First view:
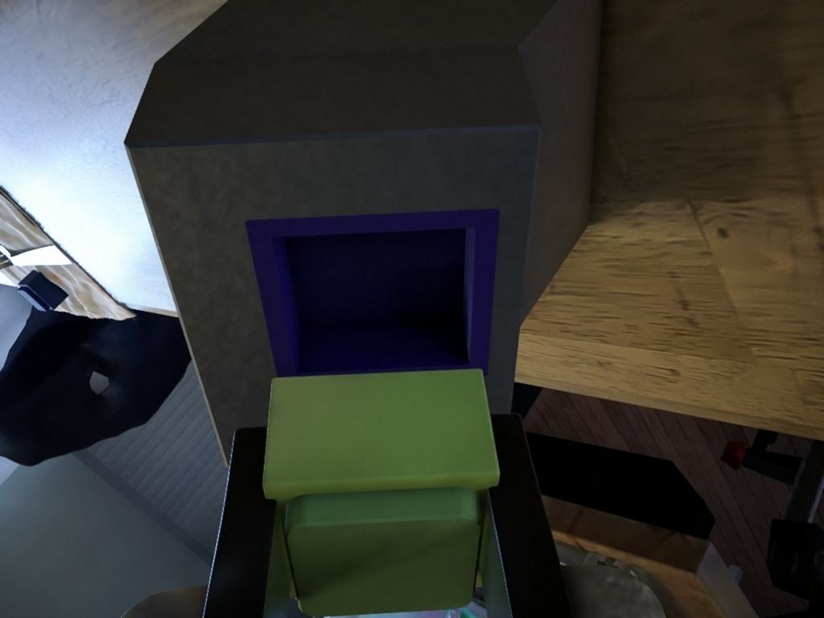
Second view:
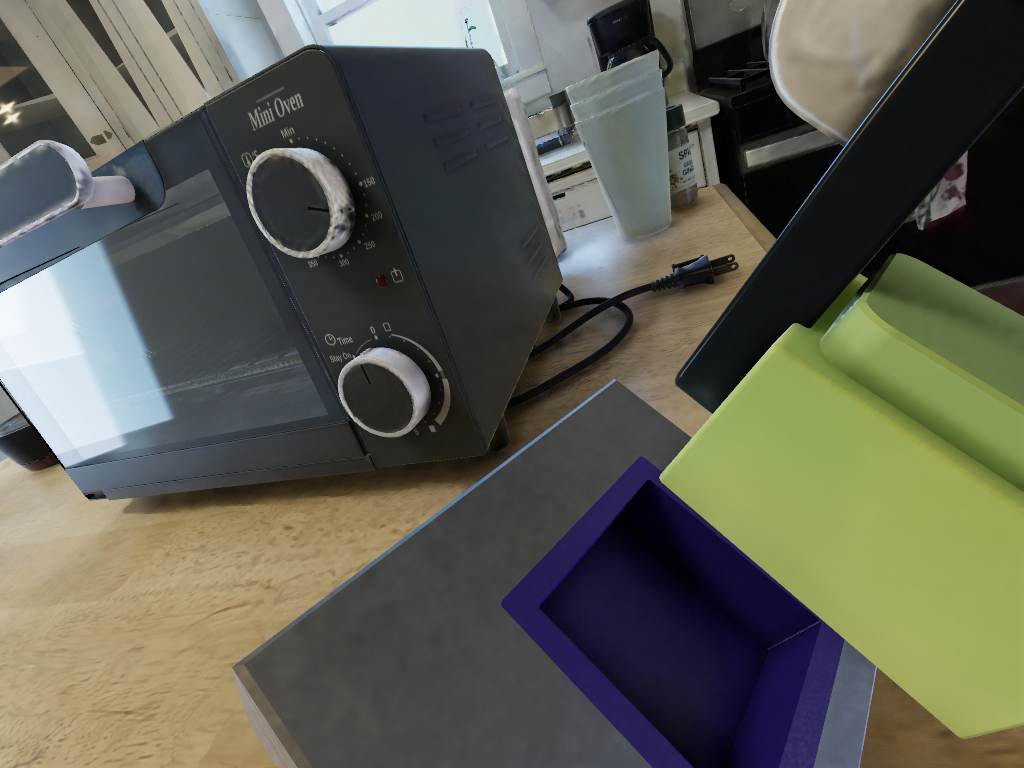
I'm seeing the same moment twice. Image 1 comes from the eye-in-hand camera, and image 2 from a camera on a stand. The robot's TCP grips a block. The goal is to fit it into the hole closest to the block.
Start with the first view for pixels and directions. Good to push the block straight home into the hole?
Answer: Yes. It's lined up and straight, so push it straight in.
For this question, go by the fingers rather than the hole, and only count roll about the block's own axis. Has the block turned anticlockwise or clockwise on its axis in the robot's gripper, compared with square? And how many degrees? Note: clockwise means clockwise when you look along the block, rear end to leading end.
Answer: 0°
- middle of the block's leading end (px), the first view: [380, 437]
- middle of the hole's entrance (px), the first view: [378, 306]
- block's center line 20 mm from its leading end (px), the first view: [384, 547]
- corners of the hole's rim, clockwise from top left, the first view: [271, 237], [475, 227], [469, 364], [296, 373]
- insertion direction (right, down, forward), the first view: [-0.05, -0.69, 0.72]
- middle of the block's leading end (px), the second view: [827, 507]
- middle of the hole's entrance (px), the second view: [690, 614]
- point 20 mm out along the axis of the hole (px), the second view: [770, 555]
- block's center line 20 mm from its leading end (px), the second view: [988, 388]
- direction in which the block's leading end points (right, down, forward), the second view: [-0.30, 0.70, 0.65]
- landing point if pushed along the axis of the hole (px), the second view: [688, 611]
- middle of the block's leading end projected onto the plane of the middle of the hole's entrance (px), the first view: [376, 306]
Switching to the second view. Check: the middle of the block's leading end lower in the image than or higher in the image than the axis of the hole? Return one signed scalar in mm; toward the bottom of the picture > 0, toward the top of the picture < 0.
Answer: 0
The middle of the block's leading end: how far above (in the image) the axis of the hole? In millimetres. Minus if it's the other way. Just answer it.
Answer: 0
